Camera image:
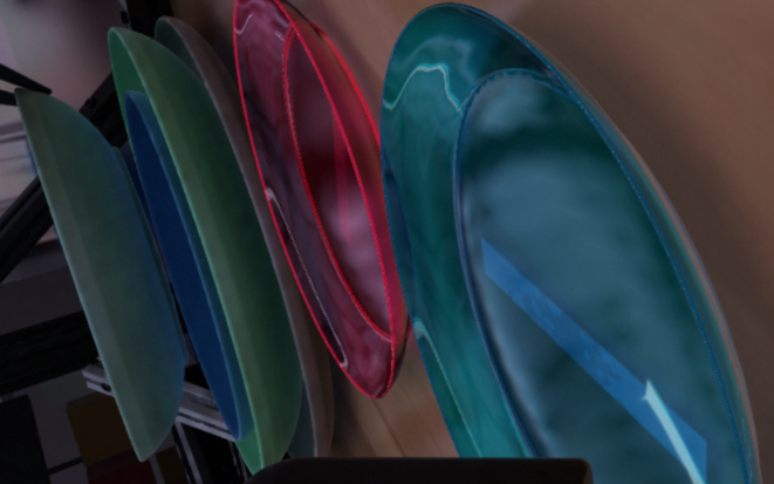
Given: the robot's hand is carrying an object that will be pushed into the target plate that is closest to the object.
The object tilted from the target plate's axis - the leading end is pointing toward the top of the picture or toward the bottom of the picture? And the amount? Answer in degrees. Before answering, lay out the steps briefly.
Leading end at (155, 254)
30 mm back along its center line: (88, 274)
If it were straight, that would be at (88, 274)
The difference has a component of 0.1 px toward the bottom of the picture
At about 1.94 px/mm, that's 0.1 / 1.94 = 0.1 mm
Its tail end leans asin(0.1 / 30) = 0° that way
Answer: 0 degrees

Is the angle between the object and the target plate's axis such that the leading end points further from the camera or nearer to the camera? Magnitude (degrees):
Nearer, 1 degree
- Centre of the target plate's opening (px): (181, 267)
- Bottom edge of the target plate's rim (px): (236, 434)
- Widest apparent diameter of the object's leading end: 225 px
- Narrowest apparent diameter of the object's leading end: 11 px
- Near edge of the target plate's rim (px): (198, 264)
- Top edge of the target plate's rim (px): (125, 97)
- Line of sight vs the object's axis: 88 degrees
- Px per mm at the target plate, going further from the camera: 0.1
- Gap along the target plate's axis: 9.8 mm
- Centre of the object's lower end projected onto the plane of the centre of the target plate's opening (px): (175, 248)
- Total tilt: 1 degree
